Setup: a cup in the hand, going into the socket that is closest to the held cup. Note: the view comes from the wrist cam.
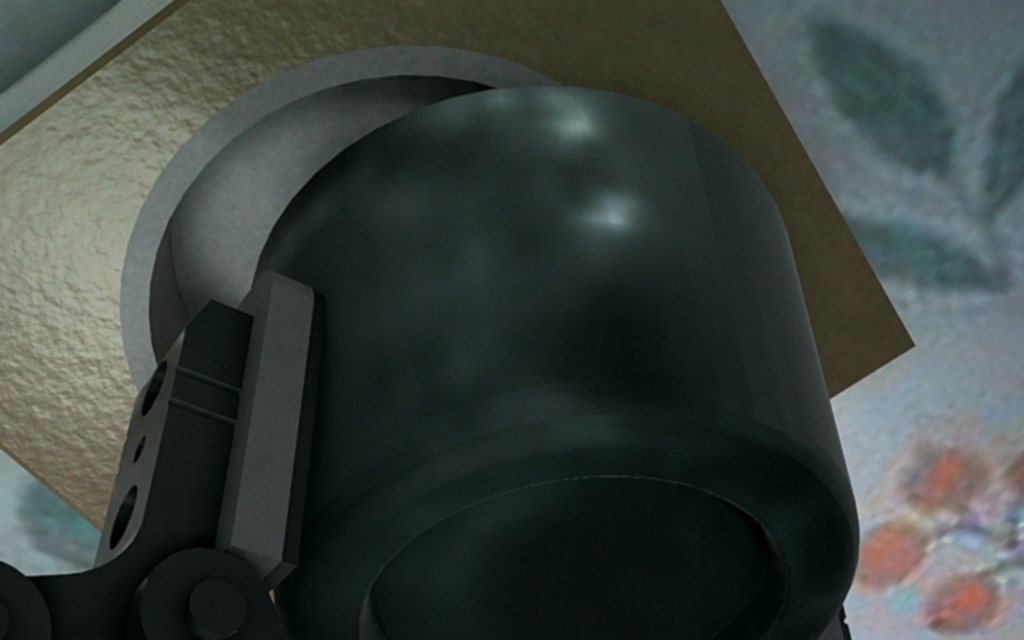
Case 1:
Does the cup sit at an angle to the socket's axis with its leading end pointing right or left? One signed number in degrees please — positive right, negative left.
+5

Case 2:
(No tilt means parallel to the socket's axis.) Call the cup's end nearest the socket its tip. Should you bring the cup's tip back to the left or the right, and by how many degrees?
The left, 5°

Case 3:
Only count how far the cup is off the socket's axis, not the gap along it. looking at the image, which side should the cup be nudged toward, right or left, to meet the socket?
left

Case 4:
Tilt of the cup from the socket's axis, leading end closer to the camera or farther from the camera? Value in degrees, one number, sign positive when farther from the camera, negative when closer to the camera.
-12

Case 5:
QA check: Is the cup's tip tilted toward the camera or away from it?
The tip is tilted 12° toward the camera.

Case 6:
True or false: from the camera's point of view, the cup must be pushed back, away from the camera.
True

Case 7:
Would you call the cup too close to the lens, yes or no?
Yes

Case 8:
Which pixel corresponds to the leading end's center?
[525, 325]

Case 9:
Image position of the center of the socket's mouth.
[413, 324]

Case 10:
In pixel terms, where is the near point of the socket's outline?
[347, 82]

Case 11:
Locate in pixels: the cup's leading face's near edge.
[474, 90]

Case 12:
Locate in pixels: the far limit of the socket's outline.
[465, 519]

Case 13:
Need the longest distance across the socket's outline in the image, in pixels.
512 px

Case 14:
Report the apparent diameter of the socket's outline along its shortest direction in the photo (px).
449 px

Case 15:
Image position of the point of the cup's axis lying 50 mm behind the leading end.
[575, 621]

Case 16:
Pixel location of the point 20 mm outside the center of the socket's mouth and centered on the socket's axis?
[423, 392]

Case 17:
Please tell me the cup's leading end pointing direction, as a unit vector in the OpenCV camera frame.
[-0.10, -0.65, 0.75]

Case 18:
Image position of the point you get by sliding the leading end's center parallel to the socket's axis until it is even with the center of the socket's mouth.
[511, 284]

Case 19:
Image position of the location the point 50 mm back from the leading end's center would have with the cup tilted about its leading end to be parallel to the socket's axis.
[601, 550]
